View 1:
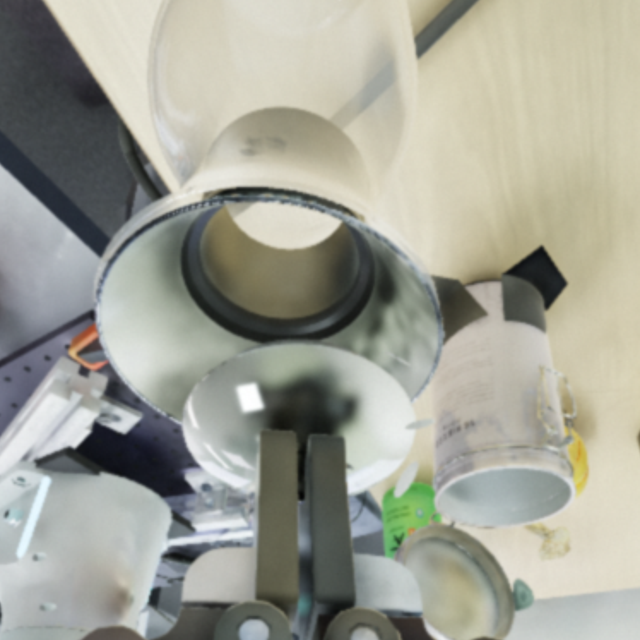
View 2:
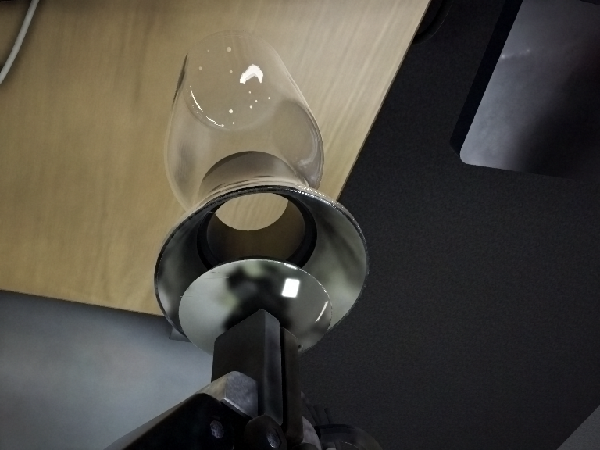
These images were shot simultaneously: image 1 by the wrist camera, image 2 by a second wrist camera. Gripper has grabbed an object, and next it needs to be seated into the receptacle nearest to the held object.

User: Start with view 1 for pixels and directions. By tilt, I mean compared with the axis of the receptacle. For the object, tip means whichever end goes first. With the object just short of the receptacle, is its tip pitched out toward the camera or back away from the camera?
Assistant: Back away from the camera
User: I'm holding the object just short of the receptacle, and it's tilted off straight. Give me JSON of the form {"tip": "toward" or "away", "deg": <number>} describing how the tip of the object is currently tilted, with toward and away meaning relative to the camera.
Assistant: {"tip": "away", "deg": 7}
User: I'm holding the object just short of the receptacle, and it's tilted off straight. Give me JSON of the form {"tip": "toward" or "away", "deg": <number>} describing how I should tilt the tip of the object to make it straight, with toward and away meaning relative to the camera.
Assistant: {"tip": "toward", "deg": 7}
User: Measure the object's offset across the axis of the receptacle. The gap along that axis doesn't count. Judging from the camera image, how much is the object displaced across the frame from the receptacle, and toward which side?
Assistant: 8.0 mm toward the right
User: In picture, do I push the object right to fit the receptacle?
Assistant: No
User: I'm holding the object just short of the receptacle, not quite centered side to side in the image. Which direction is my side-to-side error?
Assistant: Rightward.
